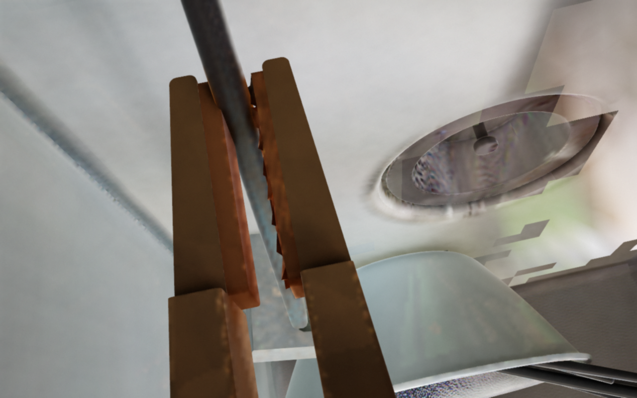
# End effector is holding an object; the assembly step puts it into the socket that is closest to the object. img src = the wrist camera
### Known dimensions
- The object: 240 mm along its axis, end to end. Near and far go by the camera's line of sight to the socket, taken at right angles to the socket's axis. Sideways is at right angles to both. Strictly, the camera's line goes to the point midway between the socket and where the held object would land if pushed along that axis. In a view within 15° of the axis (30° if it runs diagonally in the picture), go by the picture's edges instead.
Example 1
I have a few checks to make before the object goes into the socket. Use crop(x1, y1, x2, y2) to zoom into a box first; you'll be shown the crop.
crop(230, 290, 330, 390)
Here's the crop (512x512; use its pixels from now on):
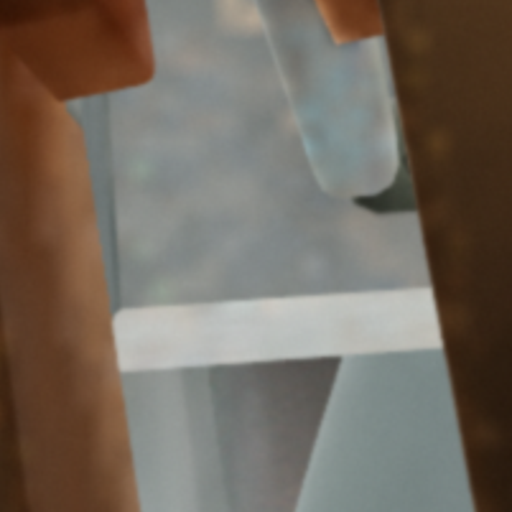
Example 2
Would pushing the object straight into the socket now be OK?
Not yet. Swing the object's tail end 7.8° right and 9.8° to the far side, pivoting on its leading end. Shift the object 3.2 mm right and 8.7 mm to the far side. Then push it straight in.
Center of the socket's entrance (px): (394, 154)
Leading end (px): (355, 151)
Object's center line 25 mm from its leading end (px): (337, 92)
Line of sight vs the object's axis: 11.2°
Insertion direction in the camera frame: [-0.17, 0.45, 0.88]
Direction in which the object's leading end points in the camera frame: [0.03, 0.37, 0.93]
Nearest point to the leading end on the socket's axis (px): (433, 86)
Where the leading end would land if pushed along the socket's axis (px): (321, 216)
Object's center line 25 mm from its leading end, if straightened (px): (400, 67)
